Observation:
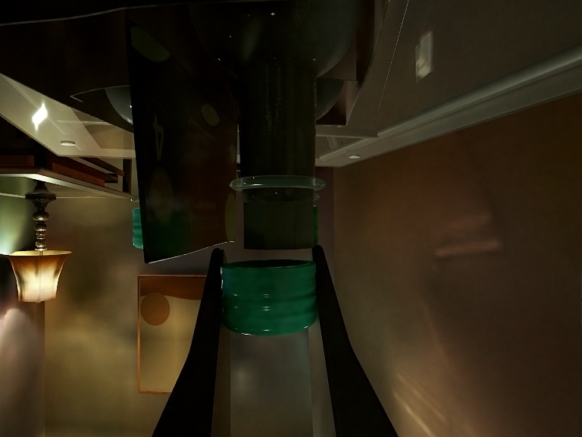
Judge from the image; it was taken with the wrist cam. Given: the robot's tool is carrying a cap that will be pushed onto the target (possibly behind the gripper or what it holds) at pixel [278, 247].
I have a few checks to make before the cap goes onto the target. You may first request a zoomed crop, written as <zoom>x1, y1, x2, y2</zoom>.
<zoom>220, 220, 370, 370</zoom>
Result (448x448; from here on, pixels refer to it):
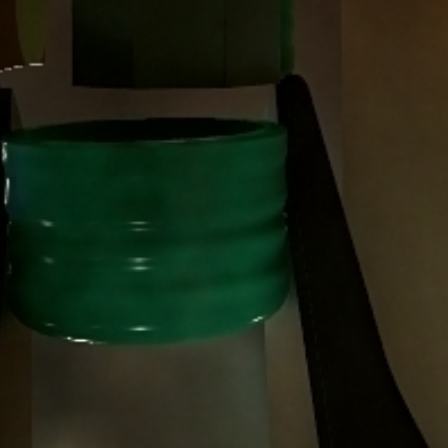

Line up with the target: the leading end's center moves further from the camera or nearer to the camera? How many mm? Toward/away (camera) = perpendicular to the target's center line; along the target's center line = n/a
Hard to tell from this view: somewhere between 0.0 mm and 15.0 mm further. I'd look again from closer, or from another side.

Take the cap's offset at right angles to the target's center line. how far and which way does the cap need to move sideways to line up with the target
2.8 mm right
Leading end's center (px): [144, 128]
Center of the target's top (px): [174, 82]
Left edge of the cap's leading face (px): [2, 133]
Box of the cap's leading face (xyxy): [1, 116, 286, 144]
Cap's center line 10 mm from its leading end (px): [147, 239]
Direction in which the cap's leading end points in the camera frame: [-0.03, -1.00, 0.02]

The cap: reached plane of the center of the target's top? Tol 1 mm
No
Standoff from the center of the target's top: 3.9 mm
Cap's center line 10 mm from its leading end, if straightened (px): [145, 239]
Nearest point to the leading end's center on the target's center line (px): [175, 124]
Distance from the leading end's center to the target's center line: 4.8 mm
